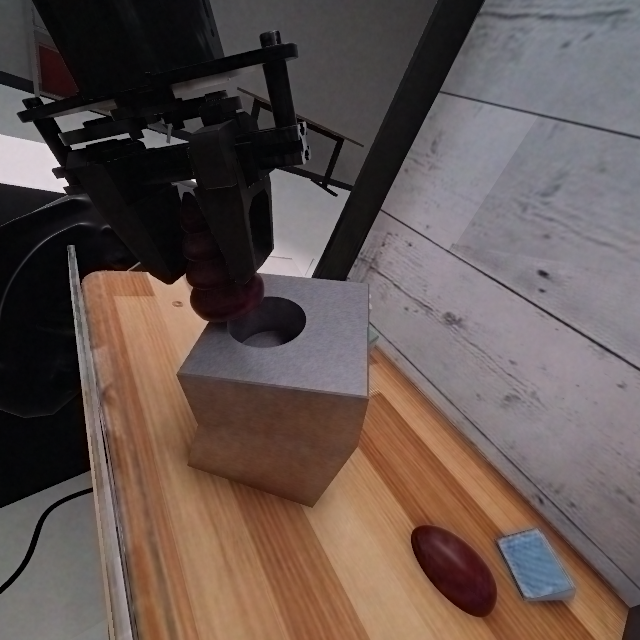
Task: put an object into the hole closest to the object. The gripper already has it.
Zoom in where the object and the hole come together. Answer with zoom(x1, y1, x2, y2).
zoom(120, 100, 390, 370)
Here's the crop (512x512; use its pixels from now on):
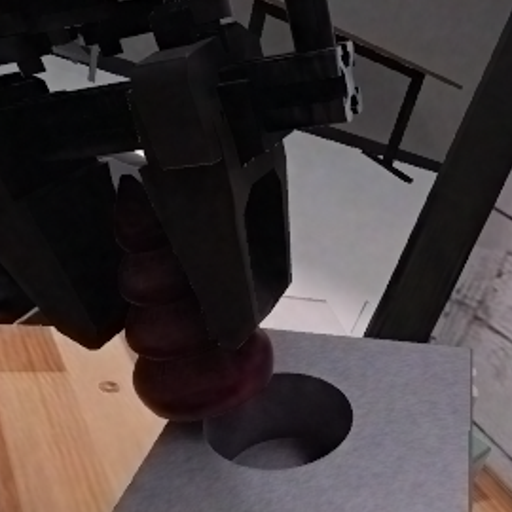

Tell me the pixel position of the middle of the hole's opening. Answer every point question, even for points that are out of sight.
(279, 416)

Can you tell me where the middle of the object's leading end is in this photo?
(215, 389)

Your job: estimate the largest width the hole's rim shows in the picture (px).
150 px

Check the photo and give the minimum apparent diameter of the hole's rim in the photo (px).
97 px

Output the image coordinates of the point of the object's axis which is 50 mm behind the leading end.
(129, 186)

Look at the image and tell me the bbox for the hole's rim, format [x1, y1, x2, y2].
[203, 372, 352, 469]

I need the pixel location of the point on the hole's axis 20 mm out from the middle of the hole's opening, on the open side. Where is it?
(272, 349)

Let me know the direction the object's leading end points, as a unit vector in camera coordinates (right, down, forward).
[0.18, 0.79, 0.58]

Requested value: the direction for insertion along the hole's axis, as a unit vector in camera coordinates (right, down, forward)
[-0.04, 0.76, 0.65]

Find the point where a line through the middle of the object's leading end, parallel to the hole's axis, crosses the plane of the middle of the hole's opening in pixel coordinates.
(217, 399)

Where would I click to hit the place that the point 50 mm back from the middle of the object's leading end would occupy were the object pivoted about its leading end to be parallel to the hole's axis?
(176, 188)

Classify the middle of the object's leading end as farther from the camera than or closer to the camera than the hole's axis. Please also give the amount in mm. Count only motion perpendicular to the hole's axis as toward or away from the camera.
farther, 10 mm

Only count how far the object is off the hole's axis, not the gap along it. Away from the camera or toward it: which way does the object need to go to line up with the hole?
toward

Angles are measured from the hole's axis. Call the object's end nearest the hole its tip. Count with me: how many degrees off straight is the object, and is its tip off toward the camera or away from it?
8 degrees, toward the camera.

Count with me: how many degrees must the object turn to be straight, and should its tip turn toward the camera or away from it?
8 degrees, away from the camera.

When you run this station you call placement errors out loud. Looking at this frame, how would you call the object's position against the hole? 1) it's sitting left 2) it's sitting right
1

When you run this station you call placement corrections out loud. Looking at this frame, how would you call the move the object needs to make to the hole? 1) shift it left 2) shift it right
2

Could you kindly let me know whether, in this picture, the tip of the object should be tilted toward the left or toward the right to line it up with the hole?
The tip should be tilted toward the left.

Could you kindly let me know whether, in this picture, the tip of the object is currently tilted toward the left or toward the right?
The tip is tilted toward the right.
